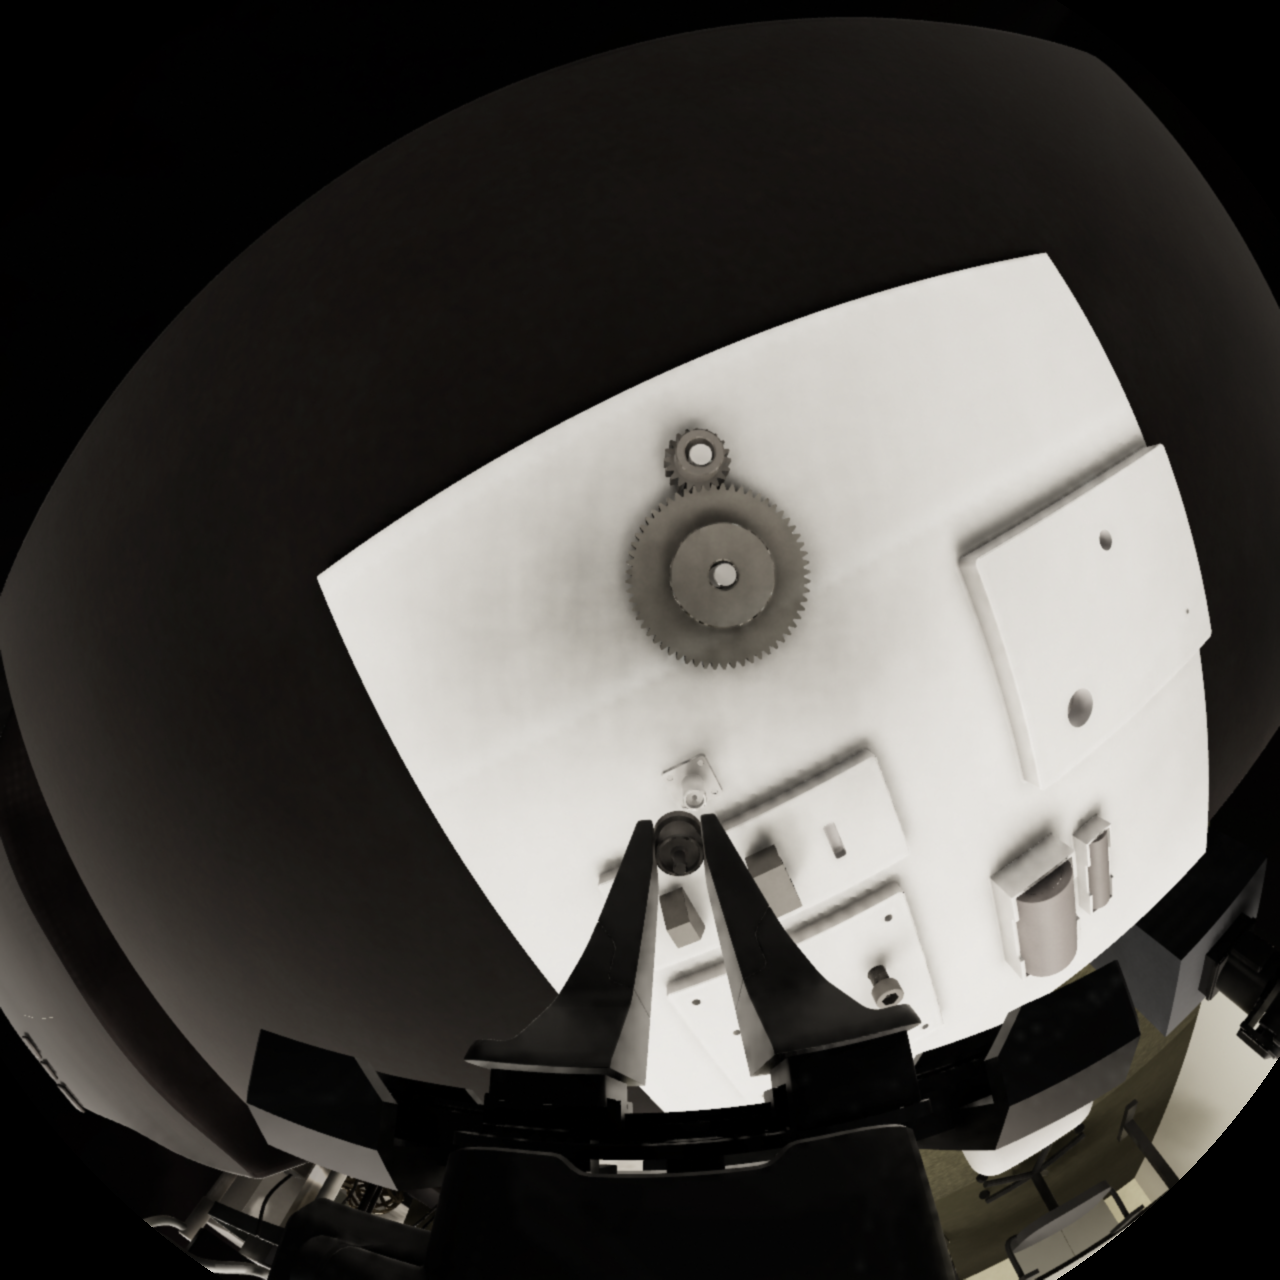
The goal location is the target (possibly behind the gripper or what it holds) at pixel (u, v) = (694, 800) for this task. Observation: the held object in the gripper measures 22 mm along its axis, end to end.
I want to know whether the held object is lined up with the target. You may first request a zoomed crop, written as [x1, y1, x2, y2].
[640, 790, 750, 900]
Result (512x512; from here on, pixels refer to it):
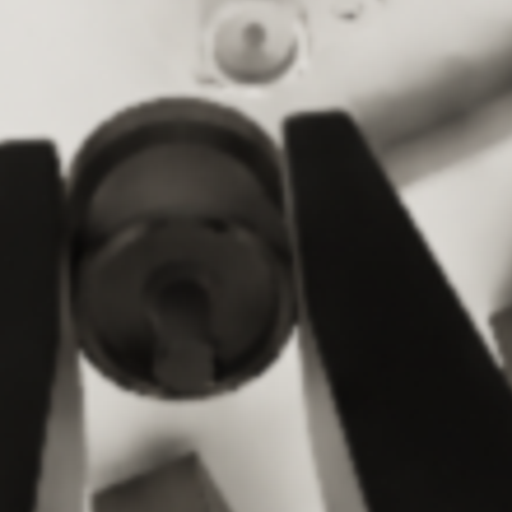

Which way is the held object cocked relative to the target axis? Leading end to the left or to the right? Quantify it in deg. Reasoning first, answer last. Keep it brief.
Leading end at (177, 196)
20 mm back along its center line: (186, 350)
If it were straight, that would be at (186, 348)
The difference has a component of 0.8 px to the left
At about 17.8 px/mm, that's 0.8 / 17.8 = 0.0 mm
Its rear end leans asin(0.0 / 20) = 0° that way
Answer: 0 degrees

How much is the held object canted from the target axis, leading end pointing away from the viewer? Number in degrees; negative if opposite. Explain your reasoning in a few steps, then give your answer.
If it were straight, the held object would be seen about 26° from end-on
It's seen about 27° from end-on
Its rear end leans 27 - 26 = 1° away from the viewer, so its leading end points toward the viewer
Answer: -1

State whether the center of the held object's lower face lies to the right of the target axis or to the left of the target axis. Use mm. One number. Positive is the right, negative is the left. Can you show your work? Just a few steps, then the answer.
Leading end at (177, 196), target at (255, 47)
Gap along the axis ≈ 24.6 mm
Pushed straight on, it lands at (168, 49)
Its miss has a component of 86.7 px to the left
Scale that way ≈ 13.67 px/mm
Offset = 86.7 / 13.67 = 6.3 mm
Answer: -6.3

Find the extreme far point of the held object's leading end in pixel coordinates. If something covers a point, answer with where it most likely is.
(188, 294)

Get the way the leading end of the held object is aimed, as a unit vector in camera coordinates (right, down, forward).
[0.04, -0.10, 0.99]
